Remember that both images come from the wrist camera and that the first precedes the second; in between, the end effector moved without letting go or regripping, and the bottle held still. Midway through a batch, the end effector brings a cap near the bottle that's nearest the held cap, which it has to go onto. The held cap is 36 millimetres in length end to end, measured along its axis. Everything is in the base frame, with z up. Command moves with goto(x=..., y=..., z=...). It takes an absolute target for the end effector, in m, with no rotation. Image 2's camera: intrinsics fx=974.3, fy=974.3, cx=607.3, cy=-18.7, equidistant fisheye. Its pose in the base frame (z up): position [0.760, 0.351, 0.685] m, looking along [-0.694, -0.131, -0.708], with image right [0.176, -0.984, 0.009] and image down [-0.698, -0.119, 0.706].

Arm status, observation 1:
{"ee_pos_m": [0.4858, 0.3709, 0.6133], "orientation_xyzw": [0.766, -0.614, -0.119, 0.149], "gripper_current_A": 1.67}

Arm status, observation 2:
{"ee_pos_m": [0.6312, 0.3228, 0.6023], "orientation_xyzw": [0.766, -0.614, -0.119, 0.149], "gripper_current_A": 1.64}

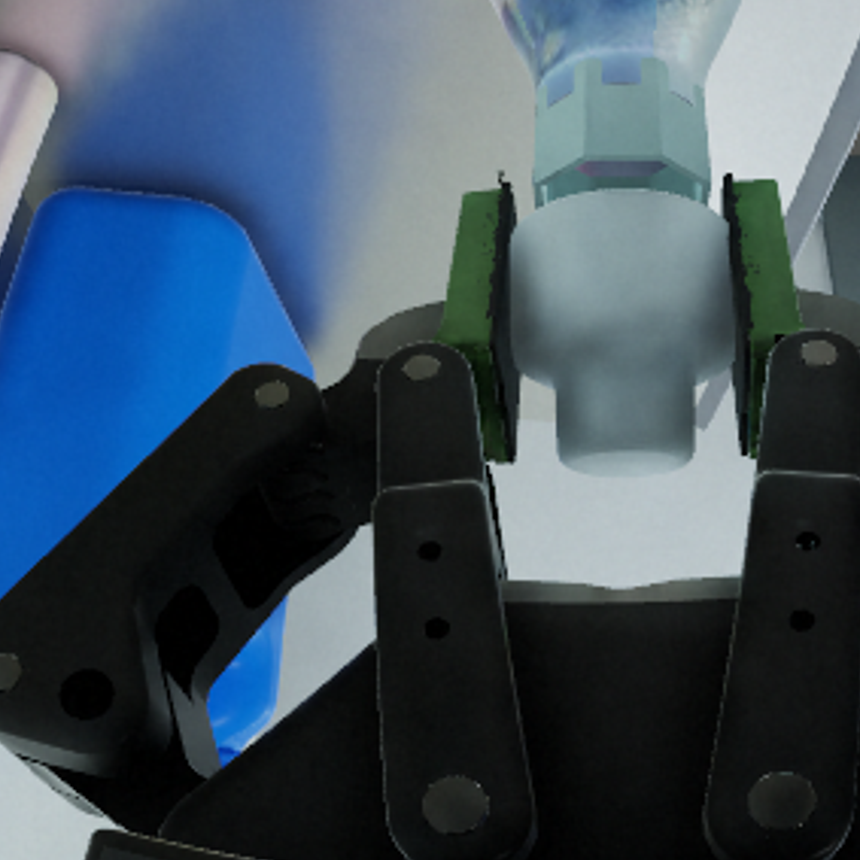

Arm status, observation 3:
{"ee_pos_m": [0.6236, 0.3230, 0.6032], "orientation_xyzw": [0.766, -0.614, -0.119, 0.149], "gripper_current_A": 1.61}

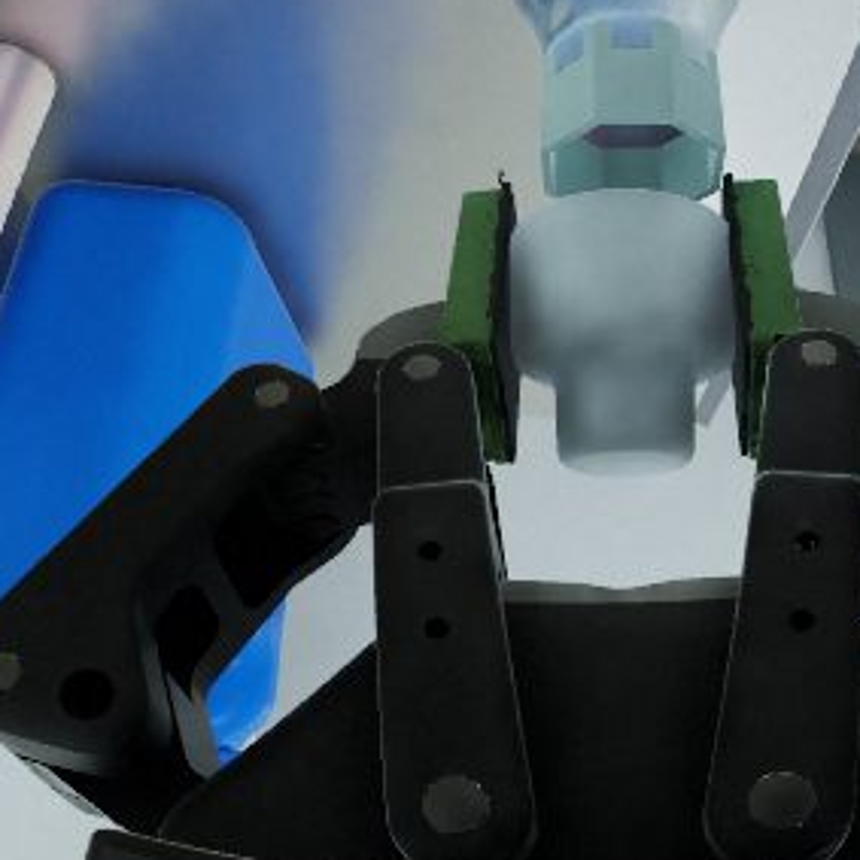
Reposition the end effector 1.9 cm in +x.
goto(x=0.6426, y=0.3230, z=0.6032)

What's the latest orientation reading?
[0.766, -0.614, -0.119, 0.149]

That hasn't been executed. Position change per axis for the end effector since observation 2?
[-0.0076, 0.0002, 0.0009]
